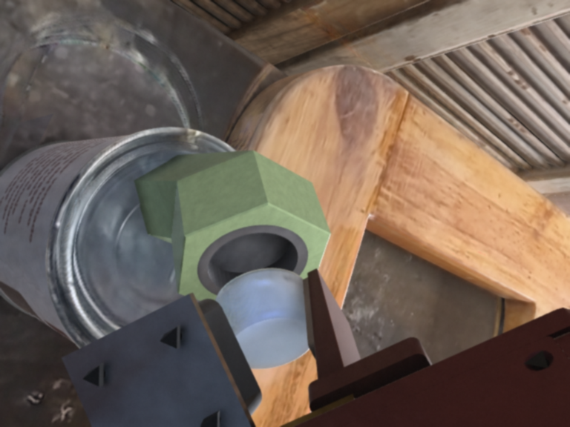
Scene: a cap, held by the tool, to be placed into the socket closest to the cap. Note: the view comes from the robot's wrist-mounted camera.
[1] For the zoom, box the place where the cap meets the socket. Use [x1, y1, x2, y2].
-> [120, 160, 330, 370]
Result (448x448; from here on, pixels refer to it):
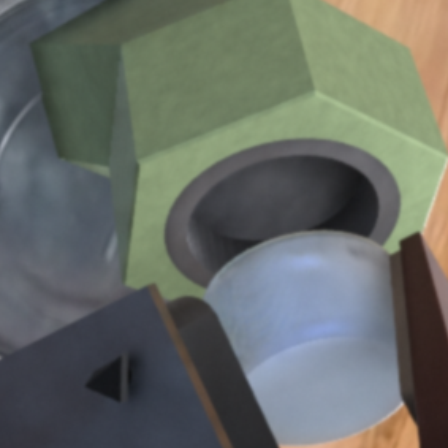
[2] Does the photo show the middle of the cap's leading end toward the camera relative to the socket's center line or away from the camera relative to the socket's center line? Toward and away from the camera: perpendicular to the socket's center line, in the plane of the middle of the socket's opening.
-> Toward
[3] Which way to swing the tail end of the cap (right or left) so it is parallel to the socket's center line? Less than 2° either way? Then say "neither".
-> neither
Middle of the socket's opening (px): (284, 223)
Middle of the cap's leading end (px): (301, 298)
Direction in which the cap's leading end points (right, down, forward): [-0.21, -0.68, 0.70]
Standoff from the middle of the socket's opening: 20 mm
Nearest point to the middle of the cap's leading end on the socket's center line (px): (306, 318)
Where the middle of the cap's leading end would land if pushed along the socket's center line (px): (279, 202)
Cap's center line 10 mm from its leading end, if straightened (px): (314, 351)
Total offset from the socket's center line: 5 mm
